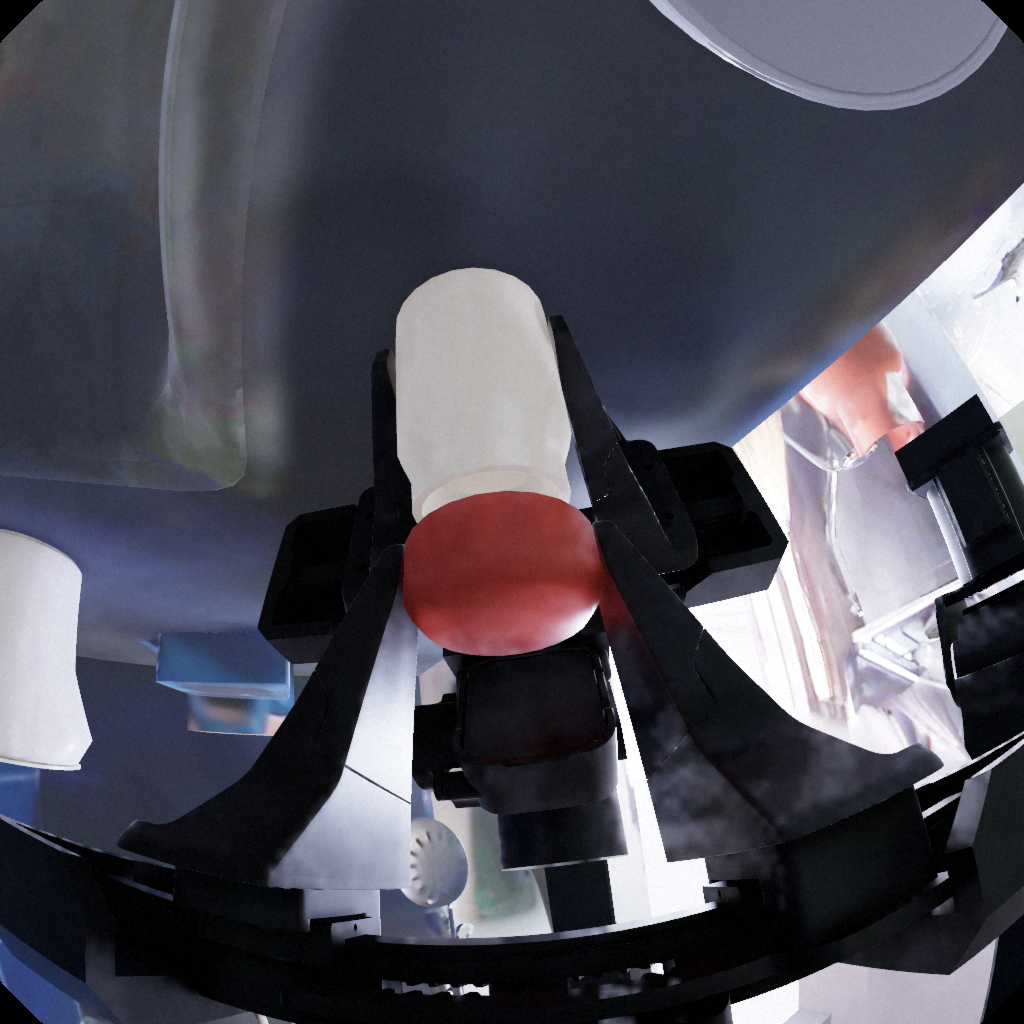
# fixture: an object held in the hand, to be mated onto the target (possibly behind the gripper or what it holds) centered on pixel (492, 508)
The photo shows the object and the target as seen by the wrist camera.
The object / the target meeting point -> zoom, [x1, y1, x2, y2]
[330, 350, 660, 680]
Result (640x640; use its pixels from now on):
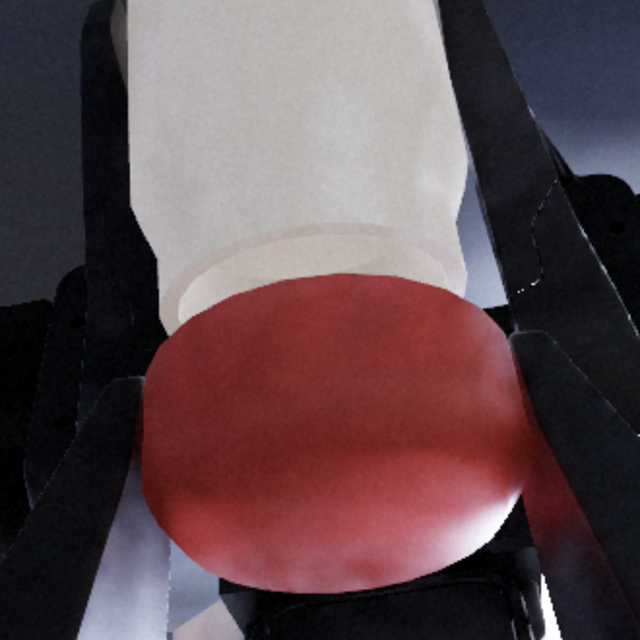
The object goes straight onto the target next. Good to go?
No. Swing the object's back end 12° away from the camera, pivoting on its leading end. Move the object 6.6 mm towards the camera. Then push it straight on.
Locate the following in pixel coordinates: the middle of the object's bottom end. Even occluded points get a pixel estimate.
(330, 396)
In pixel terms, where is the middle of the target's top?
(314, 307)
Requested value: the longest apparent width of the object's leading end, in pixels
372 px
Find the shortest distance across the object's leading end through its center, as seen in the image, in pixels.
208 px
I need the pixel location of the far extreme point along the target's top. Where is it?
(322, 368)
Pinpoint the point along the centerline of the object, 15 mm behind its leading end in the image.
(342, 515)
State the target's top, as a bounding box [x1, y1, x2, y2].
[160, 224, 464, 370]
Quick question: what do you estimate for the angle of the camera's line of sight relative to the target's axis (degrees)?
63°
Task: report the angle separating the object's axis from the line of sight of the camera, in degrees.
57°
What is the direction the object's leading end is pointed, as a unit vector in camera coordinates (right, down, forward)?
[-0.10, -0.78, 0.62]
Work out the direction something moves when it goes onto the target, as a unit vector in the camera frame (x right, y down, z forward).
[-0.13, -0.89, 0.44]
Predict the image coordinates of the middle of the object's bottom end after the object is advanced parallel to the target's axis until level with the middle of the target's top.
(322, 332)
